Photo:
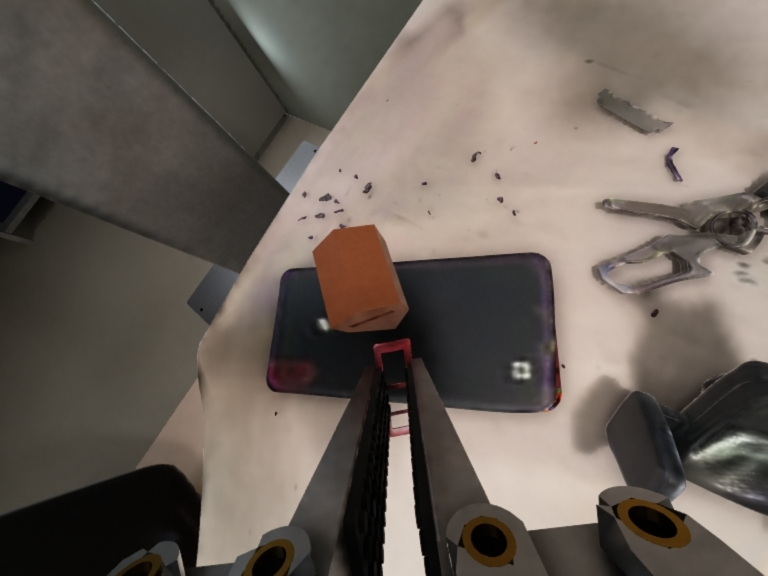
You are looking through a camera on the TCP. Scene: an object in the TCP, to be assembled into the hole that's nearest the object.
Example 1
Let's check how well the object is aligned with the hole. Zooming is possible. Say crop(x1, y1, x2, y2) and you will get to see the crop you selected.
crop(290, 260, 500, 470)
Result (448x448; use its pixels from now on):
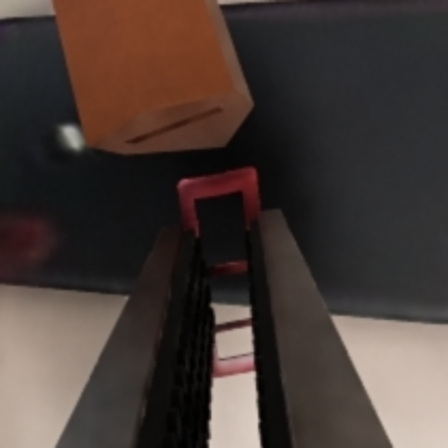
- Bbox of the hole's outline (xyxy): [123, 106, 224, 144]
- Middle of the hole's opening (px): [174, 126]
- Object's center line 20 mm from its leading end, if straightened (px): [246, 273]
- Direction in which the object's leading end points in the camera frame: [-0.18, -0.98, 0.09]
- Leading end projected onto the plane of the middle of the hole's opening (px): [199, 121]
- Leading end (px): [215, 173]
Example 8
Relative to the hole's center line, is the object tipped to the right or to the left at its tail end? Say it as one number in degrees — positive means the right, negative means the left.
-6
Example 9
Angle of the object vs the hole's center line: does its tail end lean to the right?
No
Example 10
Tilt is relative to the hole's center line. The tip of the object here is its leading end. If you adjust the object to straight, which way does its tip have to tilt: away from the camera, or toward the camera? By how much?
Away from the camera, 14 degrees
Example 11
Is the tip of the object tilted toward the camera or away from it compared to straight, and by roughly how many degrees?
Toward the camera, 14°
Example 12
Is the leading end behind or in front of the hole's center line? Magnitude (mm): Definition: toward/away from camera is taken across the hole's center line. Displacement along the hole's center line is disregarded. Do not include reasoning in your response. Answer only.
2.7 mm behind
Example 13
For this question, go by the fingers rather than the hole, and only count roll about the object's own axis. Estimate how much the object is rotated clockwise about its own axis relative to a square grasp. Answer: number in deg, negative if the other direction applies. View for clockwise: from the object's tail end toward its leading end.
-3
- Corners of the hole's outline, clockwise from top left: [123, 141], [218, 106], [224, 110], [133, 144]
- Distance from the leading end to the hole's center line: 5.9 mm
